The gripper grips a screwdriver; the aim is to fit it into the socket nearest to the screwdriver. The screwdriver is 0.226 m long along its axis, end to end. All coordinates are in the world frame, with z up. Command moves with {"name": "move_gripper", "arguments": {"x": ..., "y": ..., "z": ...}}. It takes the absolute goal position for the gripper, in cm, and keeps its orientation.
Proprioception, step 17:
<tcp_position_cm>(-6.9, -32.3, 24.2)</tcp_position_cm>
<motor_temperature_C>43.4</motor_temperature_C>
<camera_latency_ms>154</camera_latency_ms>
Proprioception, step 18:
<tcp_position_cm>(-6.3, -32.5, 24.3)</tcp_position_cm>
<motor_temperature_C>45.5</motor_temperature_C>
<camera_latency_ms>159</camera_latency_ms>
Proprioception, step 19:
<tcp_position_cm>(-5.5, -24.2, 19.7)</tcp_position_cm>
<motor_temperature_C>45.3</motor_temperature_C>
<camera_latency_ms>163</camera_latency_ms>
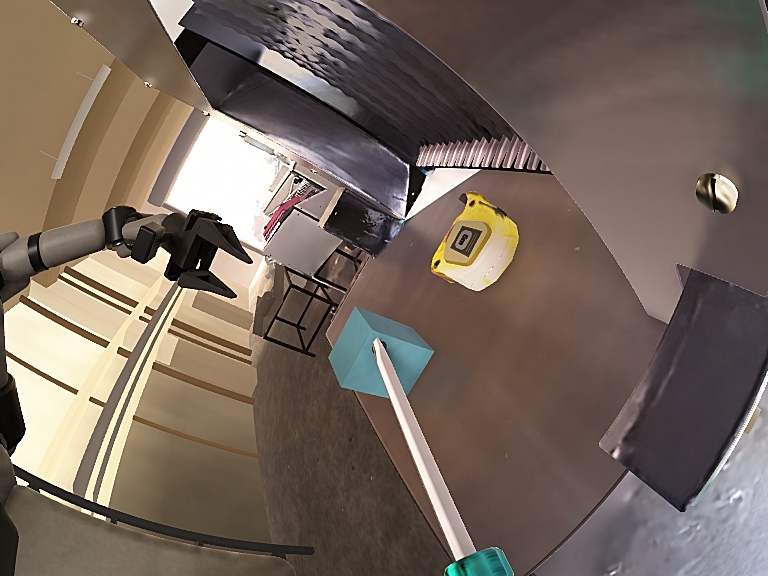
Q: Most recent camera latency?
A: 163 ms

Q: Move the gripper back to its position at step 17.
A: {"name": "move_gripper", "arguments": {"x": -6.9, "y": -32.3, "z": 24.2}}

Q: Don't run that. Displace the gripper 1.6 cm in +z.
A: {"name": "move_gripper", "arguments": {"x": -5.5, "y": -24.2, "z": 21.3}}
